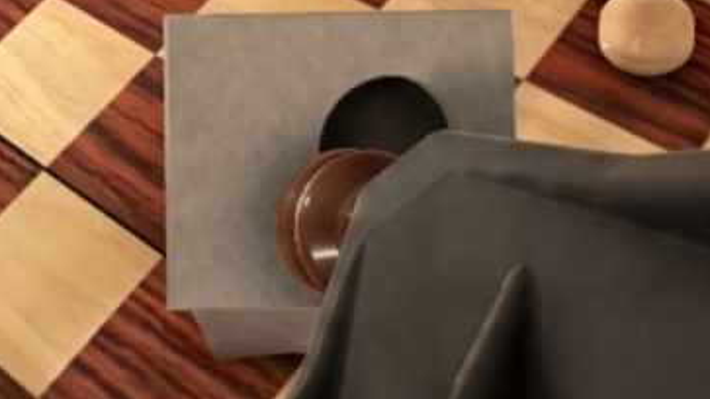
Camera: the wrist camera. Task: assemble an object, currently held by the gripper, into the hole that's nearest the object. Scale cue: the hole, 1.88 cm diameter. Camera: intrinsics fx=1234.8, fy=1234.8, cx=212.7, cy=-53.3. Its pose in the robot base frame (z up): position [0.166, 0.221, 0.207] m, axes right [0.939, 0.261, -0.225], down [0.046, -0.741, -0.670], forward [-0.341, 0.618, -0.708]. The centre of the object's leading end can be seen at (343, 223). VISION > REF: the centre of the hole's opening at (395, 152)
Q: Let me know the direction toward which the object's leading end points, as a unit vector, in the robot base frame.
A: [-0.63, 0.40, -0.67]

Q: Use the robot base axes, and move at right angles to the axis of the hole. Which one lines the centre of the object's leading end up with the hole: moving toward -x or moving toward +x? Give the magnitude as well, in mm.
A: +x, 6 mm

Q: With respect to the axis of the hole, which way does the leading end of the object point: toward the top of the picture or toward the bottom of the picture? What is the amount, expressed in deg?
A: Down, 3 degrees

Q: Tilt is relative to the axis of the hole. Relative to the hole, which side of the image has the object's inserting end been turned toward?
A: Left

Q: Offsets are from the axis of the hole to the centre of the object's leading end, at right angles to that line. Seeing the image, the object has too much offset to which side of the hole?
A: The left

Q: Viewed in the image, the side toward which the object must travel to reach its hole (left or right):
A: Right

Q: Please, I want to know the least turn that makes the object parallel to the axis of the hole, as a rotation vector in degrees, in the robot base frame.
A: [4, -16, -13]

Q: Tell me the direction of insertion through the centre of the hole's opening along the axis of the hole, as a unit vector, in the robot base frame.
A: [-0.32, 0.56, -0.76]

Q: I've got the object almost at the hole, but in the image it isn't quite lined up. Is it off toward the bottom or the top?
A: bottom
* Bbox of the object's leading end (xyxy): [275, 149, 408, 298]
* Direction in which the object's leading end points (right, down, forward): [-0.33, 0.12, 0.93]
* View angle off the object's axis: 26 degrees
